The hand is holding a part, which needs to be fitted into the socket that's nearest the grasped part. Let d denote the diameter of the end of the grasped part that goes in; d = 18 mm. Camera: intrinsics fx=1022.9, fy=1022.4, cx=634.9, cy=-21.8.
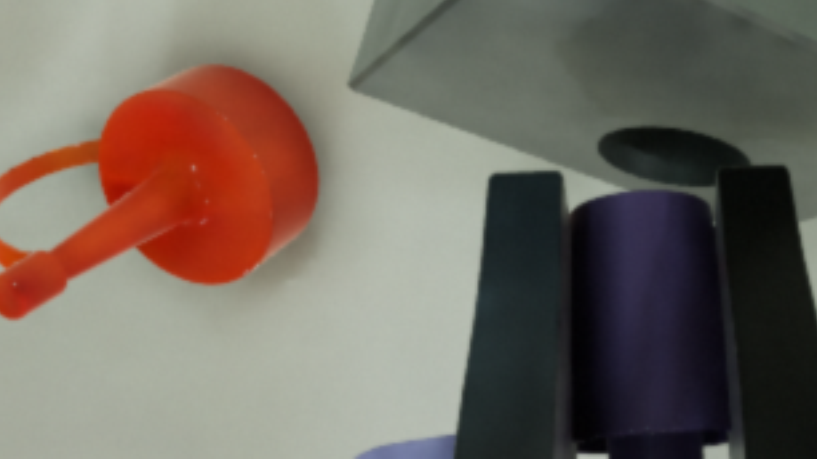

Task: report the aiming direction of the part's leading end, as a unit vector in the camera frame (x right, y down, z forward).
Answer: [-0.06, -0.86, 0.50]
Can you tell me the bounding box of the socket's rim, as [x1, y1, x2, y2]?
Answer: [597, 126, 751, 186]
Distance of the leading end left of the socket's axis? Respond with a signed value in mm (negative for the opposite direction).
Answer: 3.0
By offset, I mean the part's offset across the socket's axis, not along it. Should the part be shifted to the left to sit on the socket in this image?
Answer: No
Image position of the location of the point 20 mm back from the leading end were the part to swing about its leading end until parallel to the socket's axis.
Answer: [609, 408]
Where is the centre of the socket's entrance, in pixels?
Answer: [673, 158]
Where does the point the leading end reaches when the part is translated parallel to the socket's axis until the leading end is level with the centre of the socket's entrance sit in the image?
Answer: [652, 124]
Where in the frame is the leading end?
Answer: [639, 211]
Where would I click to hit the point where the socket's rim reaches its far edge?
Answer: [669, 184]
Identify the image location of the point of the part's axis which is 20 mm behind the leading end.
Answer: [653, 410]
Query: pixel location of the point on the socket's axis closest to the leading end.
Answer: [662, 241]
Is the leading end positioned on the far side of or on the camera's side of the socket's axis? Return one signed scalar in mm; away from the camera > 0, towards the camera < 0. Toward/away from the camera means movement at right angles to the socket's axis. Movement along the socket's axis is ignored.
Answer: -9.4
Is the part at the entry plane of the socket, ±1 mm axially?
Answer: No
